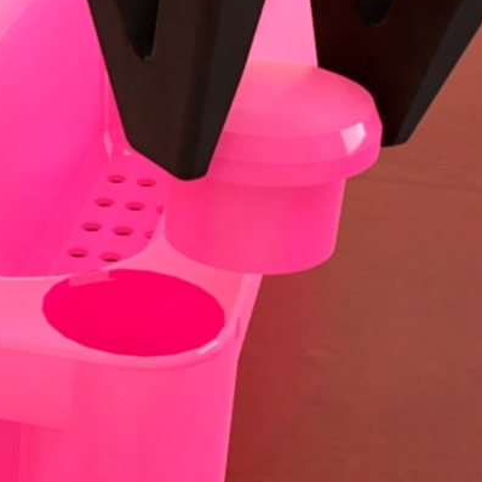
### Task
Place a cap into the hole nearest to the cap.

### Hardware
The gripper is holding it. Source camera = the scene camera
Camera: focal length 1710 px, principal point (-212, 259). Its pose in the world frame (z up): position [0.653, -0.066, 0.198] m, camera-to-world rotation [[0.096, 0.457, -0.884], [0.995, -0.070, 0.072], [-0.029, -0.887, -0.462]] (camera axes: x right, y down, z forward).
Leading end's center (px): (248, 236)
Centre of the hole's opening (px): (132, 311)
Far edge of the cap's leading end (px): (249, 202)
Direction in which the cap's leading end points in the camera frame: [0.02, 0.89, 0.45]
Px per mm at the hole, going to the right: 7.6
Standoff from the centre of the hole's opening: 9.0 mm
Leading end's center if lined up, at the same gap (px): (137, 252)
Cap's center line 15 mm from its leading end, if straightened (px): (259, 132)
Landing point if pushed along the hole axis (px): (242, 295)
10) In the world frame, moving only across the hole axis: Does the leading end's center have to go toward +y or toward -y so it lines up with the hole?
-y
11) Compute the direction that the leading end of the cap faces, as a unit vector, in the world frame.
[0.01, -0.01, -1.00]
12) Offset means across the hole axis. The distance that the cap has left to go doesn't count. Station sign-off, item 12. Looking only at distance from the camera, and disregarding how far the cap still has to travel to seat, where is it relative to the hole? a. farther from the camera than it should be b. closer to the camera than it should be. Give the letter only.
a
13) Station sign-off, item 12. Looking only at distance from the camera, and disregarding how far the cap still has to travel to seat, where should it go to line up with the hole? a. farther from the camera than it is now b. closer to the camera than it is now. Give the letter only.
b
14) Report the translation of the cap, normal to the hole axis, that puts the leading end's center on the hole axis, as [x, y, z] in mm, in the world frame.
[2.2, -15.8, 0.0]
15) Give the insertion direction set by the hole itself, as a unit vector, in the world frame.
[0.00, 0.00, -1.00]
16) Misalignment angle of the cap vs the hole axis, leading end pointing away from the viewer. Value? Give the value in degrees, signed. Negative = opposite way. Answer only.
-1
